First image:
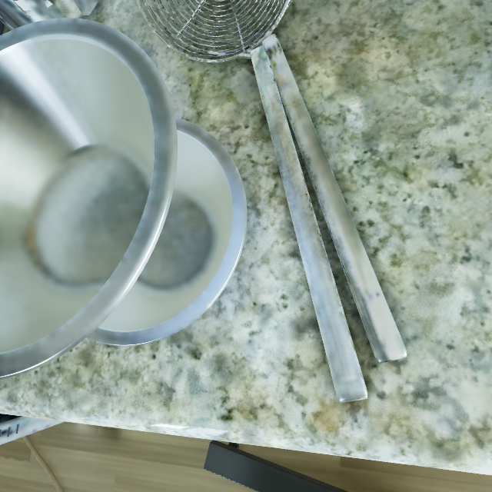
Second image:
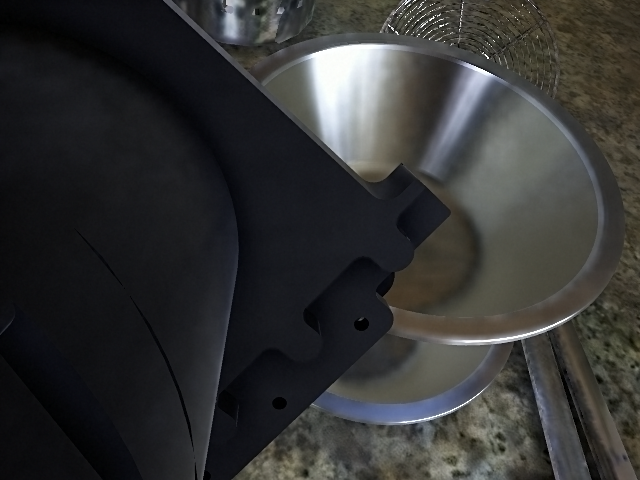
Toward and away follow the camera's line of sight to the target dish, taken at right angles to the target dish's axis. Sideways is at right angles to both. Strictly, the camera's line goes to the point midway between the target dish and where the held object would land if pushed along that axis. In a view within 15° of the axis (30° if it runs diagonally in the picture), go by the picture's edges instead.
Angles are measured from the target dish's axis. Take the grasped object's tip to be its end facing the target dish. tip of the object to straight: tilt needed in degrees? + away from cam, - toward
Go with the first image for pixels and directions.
+2°

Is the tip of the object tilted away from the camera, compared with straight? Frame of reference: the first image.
No

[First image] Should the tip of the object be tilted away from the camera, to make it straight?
Yes

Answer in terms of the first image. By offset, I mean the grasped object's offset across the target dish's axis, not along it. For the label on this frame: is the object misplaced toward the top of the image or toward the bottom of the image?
Bottom

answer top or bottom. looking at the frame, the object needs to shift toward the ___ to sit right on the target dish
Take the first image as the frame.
top

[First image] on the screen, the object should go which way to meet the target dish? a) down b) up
b
